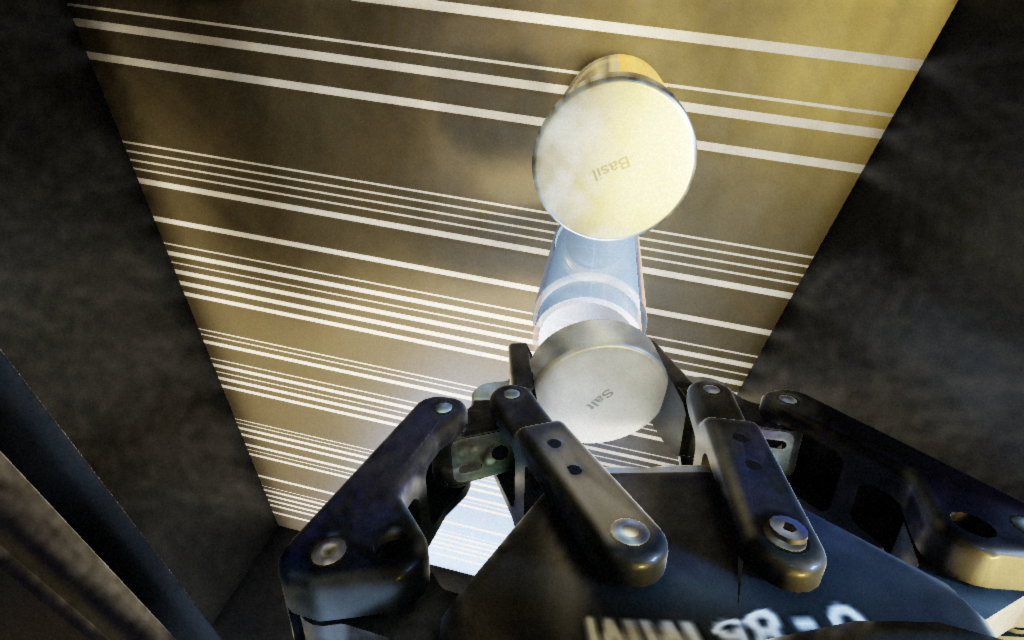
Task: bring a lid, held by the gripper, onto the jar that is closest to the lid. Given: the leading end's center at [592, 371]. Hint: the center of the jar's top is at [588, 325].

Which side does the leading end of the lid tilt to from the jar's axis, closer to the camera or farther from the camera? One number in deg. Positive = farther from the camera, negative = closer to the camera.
-1
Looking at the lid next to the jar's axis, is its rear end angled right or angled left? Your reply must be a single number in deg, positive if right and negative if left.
13
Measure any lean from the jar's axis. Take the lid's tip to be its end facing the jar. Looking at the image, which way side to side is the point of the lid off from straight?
Left
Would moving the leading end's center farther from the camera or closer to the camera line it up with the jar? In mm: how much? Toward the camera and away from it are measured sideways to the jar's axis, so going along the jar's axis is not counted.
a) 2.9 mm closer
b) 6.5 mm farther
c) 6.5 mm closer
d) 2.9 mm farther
a
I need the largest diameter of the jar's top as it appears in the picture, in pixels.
112
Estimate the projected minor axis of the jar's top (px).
90
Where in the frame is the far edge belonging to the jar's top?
[585, 367]
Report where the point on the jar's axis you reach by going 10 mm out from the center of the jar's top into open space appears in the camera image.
[586, 341]
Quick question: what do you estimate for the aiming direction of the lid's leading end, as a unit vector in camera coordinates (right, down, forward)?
[-0.04, -0.57, 0.82]
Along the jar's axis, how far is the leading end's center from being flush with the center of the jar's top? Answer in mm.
22.7 mm
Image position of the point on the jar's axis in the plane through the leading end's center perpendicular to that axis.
[584, 364]
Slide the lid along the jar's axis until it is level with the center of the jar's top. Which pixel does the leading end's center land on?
[594, 332]
